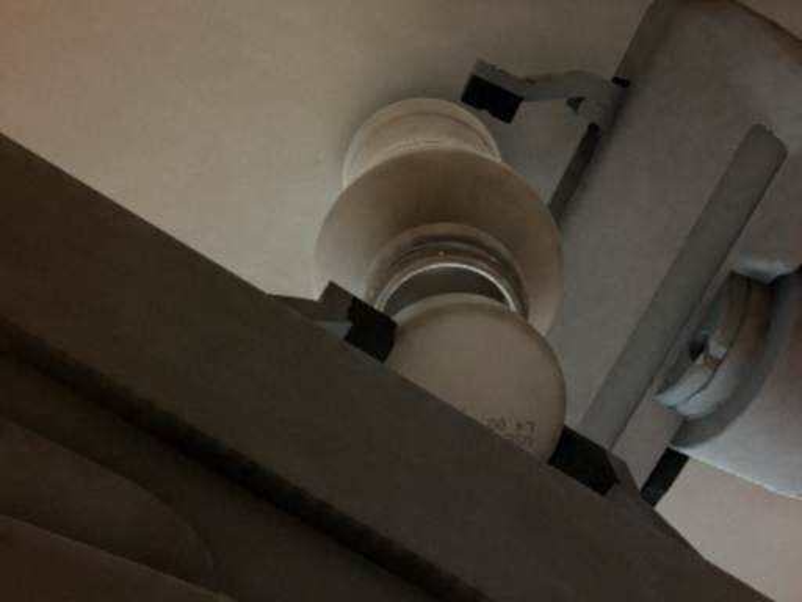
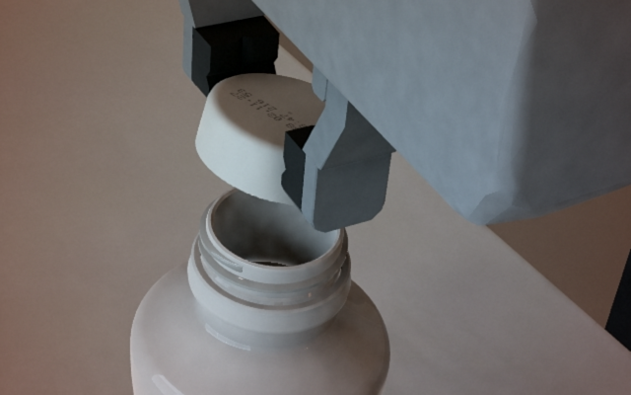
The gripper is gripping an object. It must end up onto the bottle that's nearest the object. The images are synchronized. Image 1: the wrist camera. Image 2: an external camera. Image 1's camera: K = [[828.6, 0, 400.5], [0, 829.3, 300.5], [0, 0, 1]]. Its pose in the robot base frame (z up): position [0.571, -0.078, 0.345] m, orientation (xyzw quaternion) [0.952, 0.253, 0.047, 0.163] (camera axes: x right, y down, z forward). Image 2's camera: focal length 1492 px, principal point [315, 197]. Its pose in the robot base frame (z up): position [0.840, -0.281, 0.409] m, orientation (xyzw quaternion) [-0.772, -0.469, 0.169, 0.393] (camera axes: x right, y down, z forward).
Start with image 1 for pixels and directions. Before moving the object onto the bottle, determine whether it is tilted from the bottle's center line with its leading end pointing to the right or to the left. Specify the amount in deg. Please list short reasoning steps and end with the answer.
Leading end at [456, 390]
10 mm back along its center line: [463, 403]
If it were straight, that would be at [459, 414]
The difference has a component of 5.0 px to the right
At about 5.44 px/mm, that's 5.0 / 5.44 = 0.9 mm
Its rear end leans asin(0.9 / 10) = 5° that way, so its leading end points to the left
So: left, 5 degrees
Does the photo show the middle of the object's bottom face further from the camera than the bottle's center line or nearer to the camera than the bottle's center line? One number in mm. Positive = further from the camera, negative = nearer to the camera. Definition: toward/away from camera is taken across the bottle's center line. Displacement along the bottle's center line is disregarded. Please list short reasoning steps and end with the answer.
Image 1: leading end at [456, 390], bottle at [447, 331]
Image 2: leading end at [277, 160], bottle at [275, 222]
Let g be the gap along the axis, d the offset away from image 1's camera, and s the offset to the right in image 1
s ≈ -0.1 mm
In image 1 it looks 11.7 mm out along the axis: 0.37 g + 0.93 d = 11.7
In image 2 it looks 14.1 mm out along the axis: 0.76 g - 0.62 d - 0.19 s = 14.1
Solving: g = 21.7 mm, d = 3.9 mm
So: 3.9
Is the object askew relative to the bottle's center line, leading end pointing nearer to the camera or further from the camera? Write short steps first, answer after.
Leading end at [456, 390]
10 mm back along its center line: [463, 403]
If it were straight, that would be at [459, 414]
The difference has a component of 9.7 px nearer to the camera
At about 4.88 px/mm, that's 9.7 / 4.88 = 2.0 mm
Its rear end leans asin(2.0 / 10) = 12° that way, so its leading end points further from the camera
So: further
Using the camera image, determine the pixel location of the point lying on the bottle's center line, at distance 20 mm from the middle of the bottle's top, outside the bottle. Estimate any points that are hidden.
[453, 369]
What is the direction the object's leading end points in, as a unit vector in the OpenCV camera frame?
[-0.06, -0.13, 0.99]
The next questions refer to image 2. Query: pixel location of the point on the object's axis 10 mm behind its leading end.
[288, 123]
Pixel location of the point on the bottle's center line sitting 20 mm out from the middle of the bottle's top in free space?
[283, 157]
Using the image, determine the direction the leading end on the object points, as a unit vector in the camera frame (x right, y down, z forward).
[-0.26, 0.83, 0.49]
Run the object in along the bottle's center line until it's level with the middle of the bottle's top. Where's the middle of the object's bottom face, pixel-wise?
[269, 232]
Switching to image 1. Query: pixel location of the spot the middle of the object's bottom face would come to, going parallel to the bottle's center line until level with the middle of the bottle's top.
[449, 348]
